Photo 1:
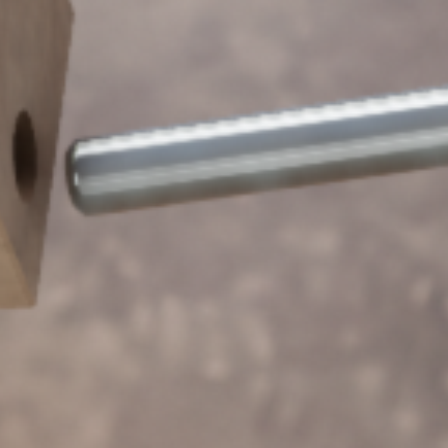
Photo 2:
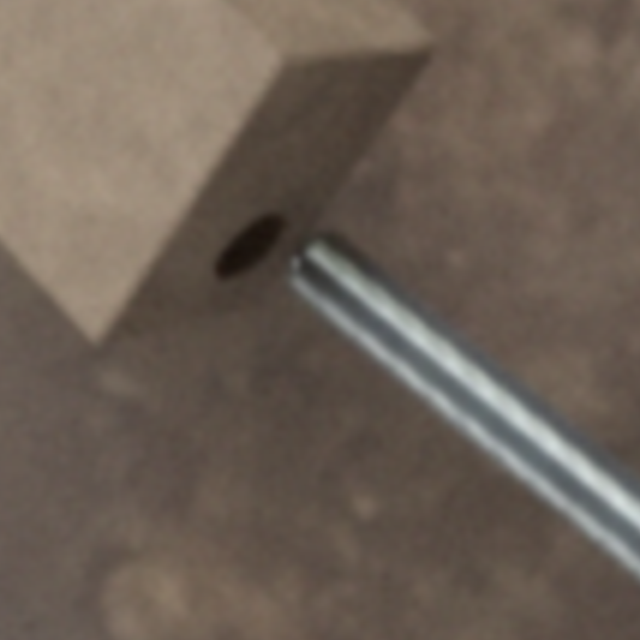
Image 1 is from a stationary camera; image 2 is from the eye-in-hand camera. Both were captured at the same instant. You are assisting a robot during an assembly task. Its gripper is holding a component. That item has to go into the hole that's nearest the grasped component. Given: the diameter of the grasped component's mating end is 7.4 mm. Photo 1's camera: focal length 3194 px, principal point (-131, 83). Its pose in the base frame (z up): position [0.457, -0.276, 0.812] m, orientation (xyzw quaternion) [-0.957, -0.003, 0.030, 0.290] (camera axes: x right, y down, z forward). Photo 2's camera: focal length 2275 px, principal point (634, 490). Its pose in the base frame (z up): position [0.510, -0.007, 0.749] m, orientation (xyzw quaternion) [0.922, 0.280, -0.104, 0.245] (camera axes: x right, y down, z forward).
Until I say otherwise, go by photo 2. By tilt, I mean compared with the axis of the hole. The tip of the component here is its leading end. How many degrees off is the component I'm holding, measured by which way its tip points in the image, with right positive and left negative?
-7°

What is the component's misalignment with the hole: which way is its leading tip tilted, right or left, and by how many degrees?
Left, 7 degrees

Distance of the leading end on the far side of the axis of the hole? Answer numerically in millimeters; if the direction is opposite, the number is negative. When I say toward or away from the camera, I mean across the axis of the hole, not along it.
3.9

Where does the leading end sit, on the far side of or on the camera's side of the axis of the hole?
Far side

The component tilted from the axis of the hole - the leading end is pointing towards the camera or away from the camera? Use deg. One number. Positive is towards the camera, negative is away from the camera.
-4

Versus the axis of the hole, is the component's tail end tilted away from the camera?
No
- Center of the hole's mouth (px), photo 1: (25, 157)
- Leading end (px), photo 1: (70, 179)
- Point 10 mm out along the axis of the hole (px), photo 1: (132, 153)
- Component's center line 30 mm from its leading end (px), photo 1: (394, 133)
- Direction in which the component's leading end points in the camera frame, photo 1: [-0.97, 0.15, 0.21]
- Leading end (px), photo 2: (307, 255)
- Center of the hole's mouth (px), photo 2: (250, 246)
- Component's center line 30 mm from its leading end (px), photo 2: (534, 441)
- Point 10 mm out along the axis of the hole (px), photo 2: (318, 318)
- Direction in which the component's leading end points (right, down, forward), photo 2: [-0.75, -0.61, 0.24]
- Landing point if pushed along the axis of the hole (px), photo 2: (286, 233)
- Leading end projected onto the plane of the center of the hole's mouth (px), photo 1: (38, 180)

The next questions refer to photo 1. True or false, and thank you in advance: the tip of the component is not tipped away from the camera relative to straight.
True

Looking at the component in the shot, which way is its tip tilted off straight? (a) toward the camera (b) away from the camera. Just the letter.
a
